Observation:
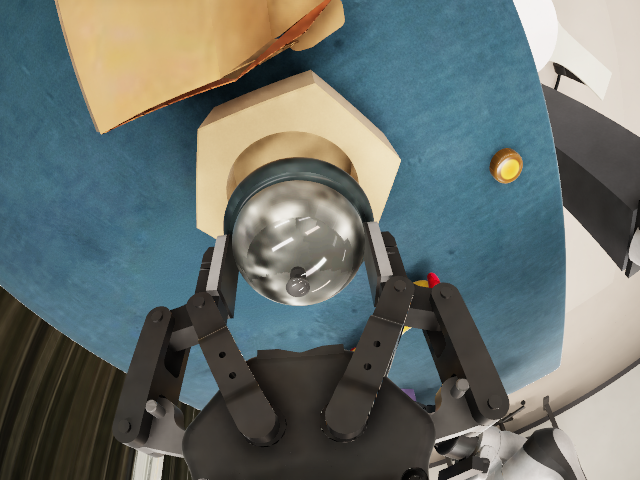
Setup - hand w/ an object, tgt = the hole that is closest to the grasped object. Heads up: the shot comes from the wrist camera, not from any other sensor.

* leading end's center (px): (298, 230)
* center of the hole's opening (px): (292, 194)
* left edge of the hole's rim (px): (226, 197)
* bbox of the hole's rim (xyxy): [226, 131, 359, 245]
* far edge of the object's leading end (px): (300, 290)
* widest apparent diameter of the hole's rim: 133 px
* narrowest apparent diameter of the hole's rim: 114 px
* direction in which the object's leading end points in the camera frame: [-0.05, -0.48, 0.88]
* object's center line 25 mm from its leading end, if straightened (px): (300, 261)
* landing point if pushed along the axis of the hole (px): (297, 197)
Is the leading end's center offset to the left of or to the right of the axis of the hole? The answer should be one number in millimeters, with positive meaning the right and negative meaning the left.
+2.8
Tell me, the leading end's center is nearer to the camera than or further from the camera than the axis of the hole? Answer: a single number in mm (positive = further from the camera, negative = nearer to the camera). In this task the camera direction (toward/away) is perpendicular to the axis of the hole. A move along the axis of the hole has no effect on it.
+2.2
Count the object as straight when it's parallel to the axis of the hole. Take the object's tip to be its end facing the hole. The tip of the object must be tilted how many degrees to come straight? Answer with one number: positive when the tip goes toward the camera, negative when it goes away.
+10°
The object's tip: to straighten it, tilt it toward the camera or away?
Toward, by 10°.
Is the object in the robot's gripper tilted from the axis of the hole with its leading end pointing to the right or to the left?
right
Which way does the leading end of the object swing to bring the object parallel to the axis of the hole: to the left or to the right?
left
